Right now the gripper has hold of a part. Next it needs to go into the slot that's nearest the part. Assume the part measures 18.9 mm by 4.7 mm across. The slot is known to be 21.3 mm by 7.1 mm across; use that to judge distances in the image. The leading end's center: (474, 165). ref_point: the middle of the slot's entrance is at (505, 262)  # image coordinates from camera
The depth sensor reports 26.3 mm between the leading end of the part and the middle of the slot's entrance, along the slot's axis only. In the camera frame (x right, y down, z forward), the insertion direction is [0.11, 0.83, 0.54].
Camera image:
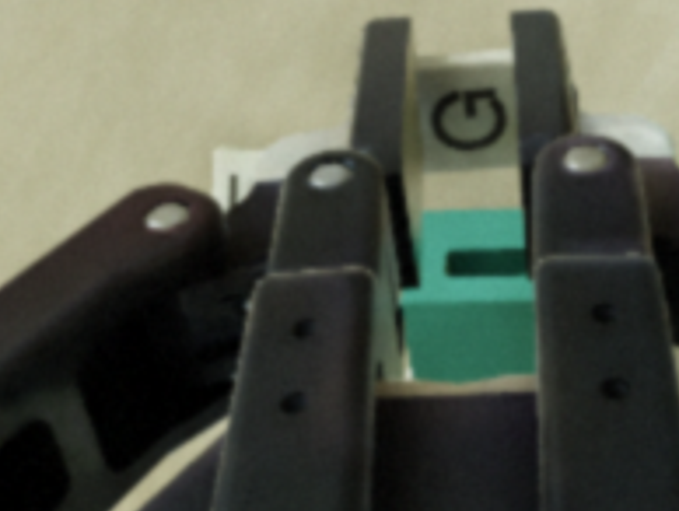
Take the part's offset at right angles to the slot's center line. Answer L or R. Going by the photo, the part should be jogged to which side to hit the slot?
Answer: R
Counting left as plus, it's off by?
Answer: 3.5 mm
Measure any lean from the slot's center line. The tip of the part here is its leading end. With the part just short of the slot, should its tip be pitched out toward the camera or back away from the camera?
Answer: Back away from the camera
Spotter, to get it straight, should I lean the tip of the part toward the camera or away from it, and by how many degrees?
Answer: Away from the camera, 6.4°
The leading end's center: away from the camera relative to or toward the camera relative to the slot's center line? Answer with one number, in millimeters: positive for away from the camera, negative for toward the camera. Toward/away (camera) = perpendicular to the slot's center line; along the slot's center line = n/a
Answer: -6.2
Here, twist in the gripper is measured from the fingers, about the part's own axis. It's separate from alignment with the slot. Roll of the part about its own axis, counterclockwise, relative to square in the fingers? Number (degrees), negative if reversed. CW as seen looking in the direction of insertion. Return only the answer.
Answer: -0.1
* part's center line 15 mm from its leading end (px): (465, 80)
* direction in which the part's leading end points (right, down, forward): [0.11, 0.89, 0.45]
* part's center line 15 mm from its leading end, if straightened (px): (465, 86)
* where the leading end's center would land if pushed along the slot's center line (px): (487, 288)
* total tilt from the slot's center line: 6.4°
